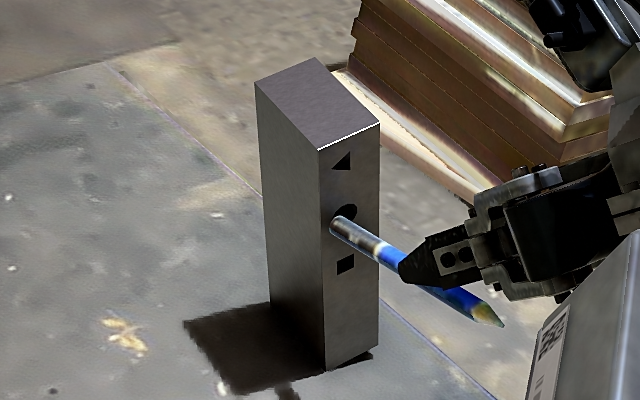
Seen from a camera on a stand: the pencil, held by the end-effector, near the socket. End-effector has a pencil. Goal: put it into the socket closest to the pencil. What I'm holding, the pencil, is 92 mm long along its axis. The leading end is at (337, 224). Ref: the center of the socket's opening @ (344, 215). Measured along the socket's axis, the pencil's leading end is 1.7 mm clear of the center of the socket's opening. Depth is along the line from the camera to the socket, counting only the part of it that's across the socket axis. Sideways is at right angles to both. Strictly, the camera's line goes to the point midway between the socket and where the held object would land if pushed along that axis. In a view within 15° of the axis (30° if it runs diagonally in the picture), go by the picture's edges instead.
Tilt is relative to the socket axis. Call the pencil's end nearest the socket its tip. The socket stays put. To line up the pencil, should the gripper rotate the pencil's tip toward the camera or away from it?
Rotate the tip 5° toward the camera.
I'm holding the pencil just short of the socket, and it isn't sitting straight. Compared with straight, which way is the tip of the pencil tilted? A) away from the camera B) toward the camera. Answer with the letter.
A
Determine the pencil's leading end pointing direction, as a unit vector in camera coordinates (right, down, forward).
[-0.64, -0.38, 0.67]
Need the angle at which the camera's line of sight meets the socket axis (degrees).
53
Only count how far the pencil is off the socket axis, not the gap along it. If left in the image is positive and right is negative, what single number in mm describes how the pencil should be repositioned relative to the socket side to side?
-4.7 mm
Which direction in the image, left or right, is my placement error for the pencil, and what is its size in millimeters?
Left, 4.7 mm
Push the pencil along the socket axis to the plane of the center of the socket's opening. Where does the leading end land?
(334, 222)
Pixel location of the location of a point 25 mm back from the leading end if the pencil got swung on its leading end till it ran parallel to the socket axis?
(371, 263)
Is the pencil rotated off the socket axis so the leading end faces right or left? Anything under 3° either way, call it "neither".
Left
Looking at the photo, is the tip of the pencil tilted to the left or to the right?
To the left.
